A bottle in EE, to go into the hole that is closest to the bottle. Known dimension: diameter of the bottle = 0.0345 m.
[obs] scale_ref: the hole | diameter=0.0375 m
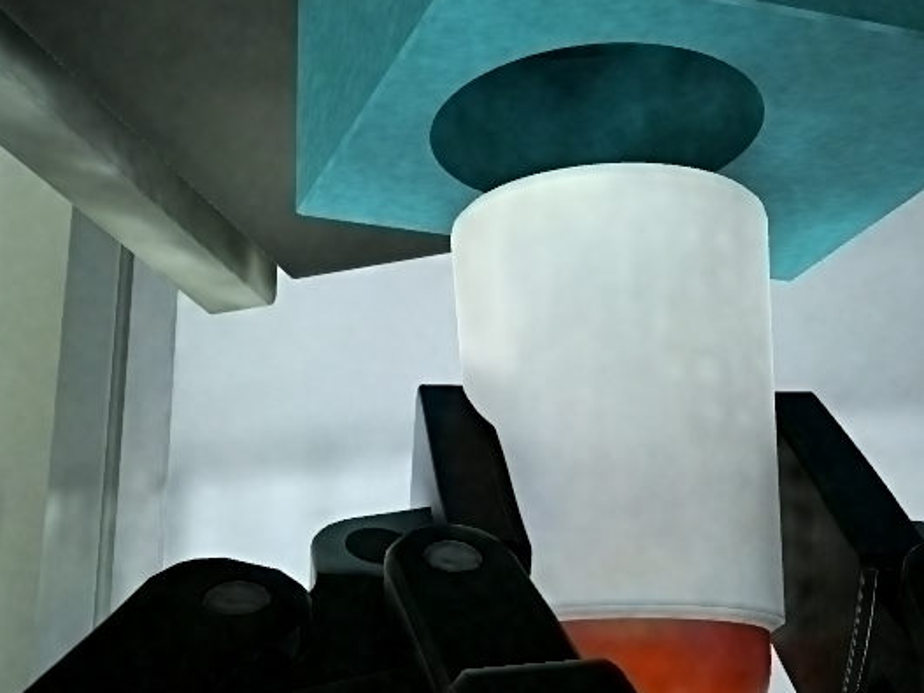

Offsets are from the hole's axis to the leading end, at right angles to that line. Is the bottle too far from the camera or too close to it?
Too far from the camera, by 1 mm.

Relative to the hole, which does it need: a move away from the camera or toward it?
toward

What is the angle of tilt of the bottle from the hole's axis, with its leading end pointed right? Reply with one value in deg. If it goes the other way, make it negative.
1.1

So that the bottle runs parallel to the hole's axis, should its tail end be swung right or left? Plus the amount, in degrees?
1.1° right

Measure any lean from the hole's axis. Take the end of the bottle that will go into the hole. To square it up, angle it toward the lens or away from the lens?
Away from the lens

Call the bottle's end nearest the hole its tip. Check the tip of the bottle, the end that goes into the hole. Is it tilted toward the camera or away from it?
Toward the camera

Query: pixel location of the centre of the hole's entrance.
(593, 132)

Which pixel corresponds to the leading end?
(605, 219)

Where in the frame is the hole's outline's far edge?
(599, 204)

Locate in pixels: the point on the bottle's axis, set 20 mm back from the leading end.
(615, 392)

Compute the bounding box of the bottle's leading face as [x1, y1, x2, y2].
[451, 157, 765, 271]

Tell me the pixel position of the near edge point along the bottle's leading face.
(600, 158)

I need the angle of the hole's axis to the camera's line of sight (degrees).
61.0

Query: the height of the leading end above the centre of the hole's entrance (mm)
11

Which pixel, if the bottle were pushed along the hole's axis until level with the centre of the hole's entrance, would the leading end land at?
(598, 134)
